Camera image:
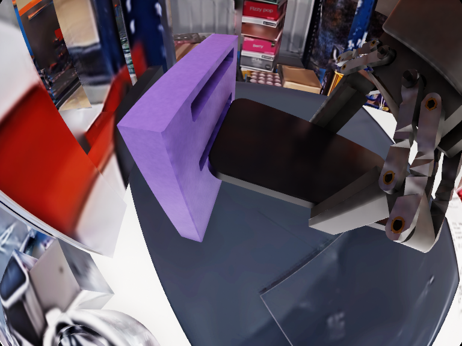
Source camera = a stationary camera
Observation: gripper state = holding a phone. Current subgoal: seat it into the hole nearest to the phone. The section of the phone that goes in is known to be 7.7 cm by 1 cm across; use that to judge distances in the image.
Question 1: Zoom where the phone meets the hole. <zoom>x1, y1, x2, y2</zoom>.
<zoom>130, 0, 400, 270</zoom>
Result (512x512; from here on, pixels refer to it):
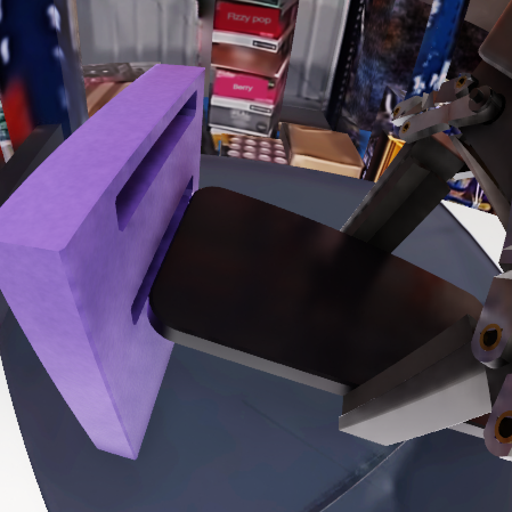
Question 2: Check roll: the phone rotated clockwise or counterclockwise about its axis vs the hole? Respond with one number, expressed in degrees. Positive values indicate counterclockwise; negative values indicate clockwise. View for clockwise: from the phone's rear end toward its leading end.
0
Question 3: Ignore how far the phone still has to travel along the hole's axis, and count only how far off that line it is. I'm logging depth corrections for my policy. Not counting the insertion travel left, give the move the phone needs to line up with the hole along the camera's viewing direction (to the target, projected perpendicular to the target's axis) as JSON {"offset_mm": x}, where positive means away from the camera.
{"offset_mm": 3.1}
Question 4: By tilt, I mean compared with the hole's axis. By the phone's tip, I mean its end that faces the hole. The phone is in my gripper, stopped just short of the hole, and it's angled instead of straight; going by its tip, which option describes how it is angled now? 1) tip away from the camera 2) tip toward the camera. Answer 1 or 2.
2
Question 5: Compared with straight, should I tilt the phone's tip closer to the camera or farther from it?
Farther from the camera.
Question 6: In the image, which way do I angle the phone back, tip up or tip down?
Tip down
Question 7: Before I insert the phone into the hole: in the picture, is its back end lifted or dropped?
Dropped
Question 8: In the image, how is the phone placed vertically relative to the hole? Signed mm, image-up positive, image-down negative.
-1.0 mm
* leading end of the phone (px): (172, 241)
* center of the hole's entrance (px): (167, 238)
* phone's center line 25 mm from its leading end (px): (236, 263)
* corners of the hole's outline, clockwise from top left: (193, 173), (192, 193), (134, 329), (130, 308)
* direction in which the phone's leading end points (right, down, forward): [-0.95, -0.31, -0.02]
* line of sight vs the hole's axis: 77 degrees
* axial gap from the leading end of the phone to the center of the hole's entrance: 2.7 mm
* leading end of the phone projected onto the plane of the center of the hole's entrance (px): (165, 240)
